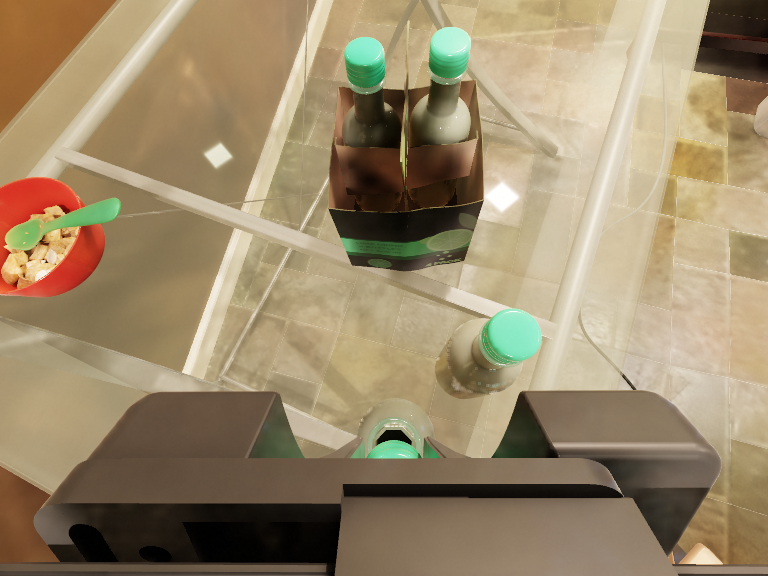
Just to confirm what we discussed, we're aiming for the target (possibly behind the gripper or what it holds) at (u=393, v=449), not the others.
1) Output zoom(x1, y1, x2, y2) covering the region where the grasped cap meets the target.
zoom(310, 390, 450, 530)
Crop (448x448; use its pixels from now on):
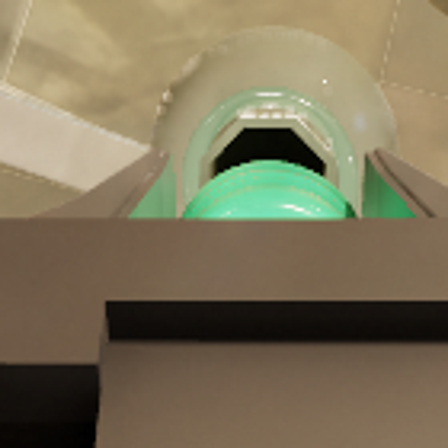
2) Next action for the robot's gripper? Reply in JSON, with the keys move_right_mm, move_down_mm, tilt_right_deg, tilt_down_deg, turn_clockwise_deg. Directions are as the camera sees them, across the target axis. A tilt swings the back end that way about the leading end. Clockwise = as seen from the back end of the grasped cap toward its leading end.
{"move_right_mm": -0.4, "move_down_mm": -8.2, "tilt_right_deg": -2, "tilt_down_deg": -8, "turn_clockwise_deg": 0}
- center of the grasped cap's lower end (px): (269, 267)
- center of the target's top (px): (267, 189)
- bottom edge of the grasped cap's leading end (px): (270, 377)
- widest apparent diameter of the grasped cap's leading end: 217 px
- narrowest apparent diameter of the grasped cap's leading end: 201 px
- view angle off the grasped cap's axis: 16.0°
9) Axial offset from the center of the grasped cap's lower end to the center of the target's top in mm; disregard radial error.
Can't tell exactly when looking along the axis: probably 6 to 25 mm. A look from the side would help.
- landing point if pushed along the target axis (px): (270, 255)
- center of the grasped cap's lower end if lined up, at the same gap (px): (266, 197)
